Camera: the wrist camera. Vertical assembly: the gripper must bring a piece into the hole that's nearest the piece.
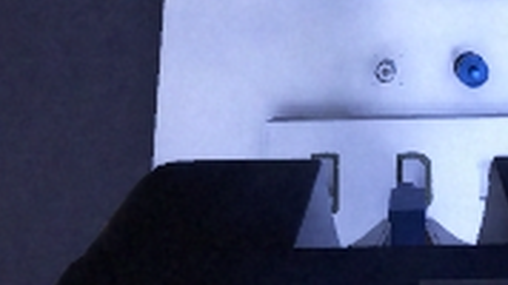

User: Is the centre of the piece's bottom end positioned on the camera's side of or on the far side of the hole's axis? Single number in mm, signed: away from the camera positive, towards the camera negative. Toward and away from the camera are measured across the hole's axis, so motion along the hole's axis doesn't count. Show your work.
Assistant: Leading end at [407, 206], hole at [414, 182]
Gap along the axis ≈ 17.9 mm
Pushed straight in, it lands at [408, 186]
Its miss has a component of 4.1 px away from the camera
Scale that way ≈ 2.59 px/mm
Offset = 4.1 / 2.59 = 1.6 mm
=> +1.6
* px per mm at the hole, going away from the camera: 2.6
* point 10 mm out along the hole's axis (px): [414, 192]
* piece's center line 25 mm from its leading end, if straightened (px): [407, 242]
